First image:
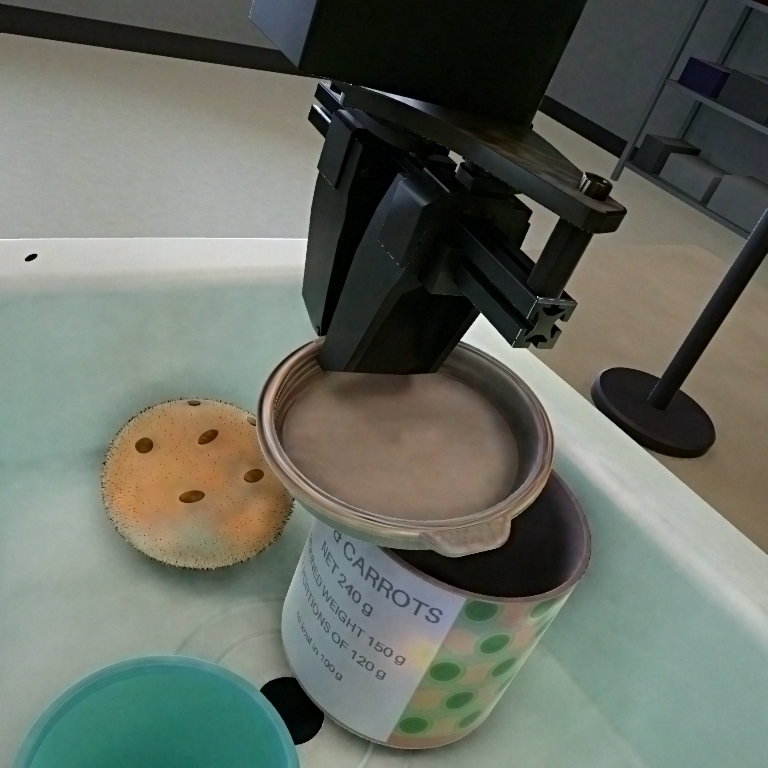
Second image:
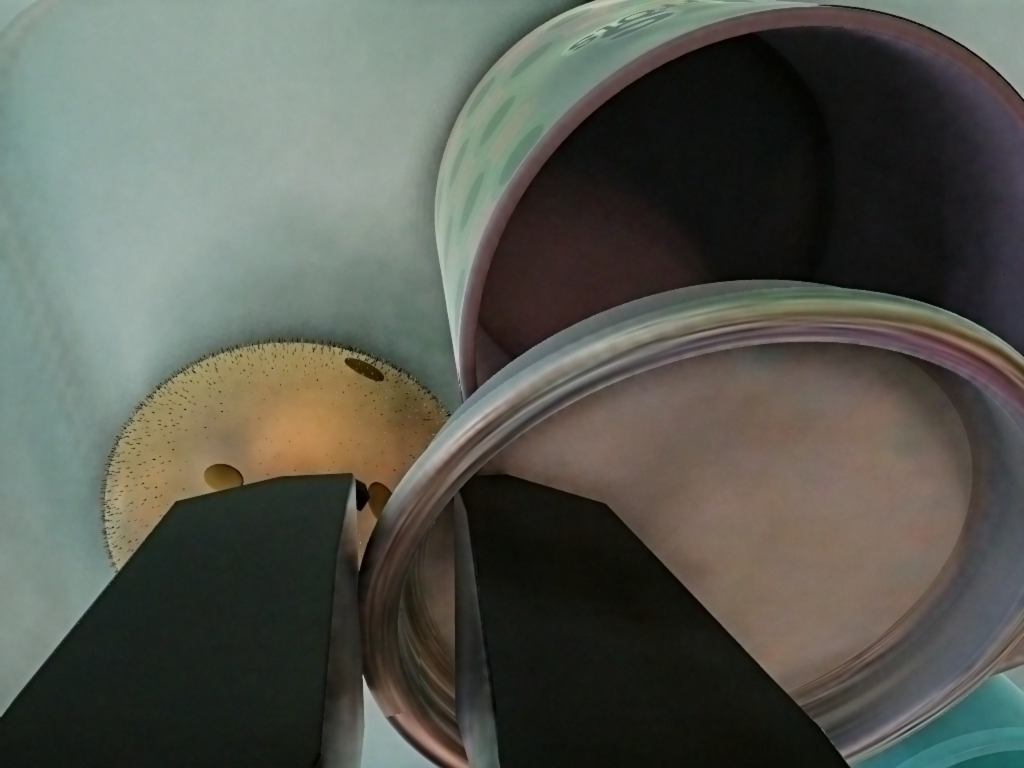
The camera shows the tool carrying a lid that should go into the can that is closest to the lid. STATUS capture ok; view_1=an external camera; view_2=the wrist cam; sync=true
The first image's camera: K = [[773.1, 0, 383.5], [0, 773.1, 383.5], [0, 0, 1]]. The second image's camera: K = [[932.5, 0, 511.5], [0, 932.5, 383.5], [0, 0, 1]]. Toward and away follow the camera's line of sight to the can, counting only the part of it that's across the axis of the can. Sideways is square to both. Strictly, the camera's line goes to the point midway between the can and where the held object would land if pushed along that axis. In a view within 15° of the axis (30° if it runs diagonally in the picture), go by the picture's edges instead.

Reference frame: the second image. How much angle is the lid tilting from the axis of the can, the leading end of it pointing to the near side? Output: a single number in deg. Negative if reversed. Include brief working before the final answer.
Leading end at (695, 542)
10 mm back along its center line: (727, 623)
If it were straight, that would be at (729, 605)
The difference has a component of 16.0 px to the far side
At about 9.05 px/mm, that's 16.0 / 9.05 = 1.8 mm
Its back end leans asin(1.8 / 10) = 10° that way, so its leading end points to the near side
So: 10
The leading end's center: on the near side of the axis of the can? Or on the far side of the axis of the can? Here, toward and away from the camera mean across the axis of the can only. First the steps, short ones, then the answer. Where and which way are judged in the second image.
The second image: leading end at (695, 542), can at (773, 346)
The first image: leading end at (401, 444), can at (466, 493)
Let g be the gap along the axis, d the offset away from the second image's camera, and s the offset to the right in the second image
s ≈ -17.3 mm
In the second image it looks 8.4 mm out along the axis: 0.51 g + 0.85 d + 0.15 s = 8.4
In the first image it looks 2.9 mm out along the axis: 0.8 g - 0.6 d - 0.04 s = 2.9
Solving: g = 8.6 mm, d = 7.8 mm
So: far side
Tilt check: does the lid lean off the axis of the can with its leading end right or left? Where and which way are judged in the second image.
right
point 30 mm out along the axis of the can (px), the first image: (517, 393)
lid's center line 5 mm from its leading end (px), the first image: (404, 428)
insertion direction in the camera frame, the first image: [-0.31, 0.79, 0.54]
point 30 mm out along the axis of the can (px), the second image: (932, 500)
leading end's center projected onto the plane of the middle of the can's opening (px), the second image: (671, 496)
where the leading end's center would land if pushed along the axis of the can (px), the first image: (389, 473)
